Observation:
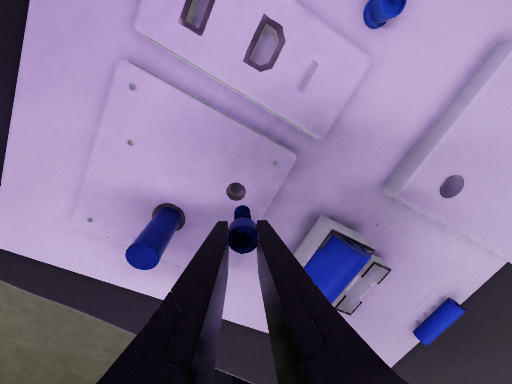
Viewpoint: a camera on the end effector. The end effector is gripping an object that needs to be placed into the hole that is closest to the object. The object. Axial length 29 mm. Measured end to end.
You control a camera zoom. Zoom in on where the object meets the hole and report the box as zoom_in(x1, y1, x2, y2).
zoom_in(200, 150, 300, 250)
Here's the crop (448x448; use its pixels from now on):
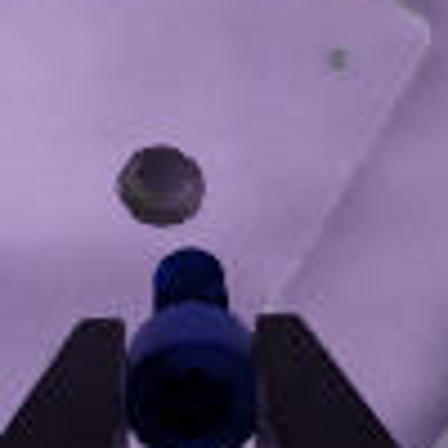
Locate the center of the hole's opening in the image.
[161, 187]
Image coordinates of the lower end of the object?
[189, 278]
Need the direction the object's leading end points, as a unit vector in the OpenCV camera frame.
[-0.06, -0.31, 0.95]
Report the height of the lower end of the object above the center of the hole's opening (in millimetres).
30.4 mm
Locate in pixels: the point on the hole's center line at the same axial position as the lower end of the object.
[156, 279]
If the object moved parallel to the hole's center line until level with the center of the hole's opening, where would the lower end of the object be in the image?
[188, 186]
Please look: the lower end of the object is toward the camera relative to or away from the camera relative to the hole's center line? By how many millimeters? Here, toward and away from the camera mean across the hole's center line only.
toward, 0.3 mm
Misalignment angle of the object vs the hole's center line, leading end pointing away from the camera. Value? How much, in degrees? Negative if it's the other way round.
+3
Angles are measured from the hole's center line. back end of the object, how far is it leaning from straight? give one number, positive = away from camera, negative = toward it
-3°
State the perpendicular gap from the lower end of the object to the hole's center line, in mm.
3.9 mm
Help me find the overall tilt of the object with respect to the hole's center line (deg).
3 deg
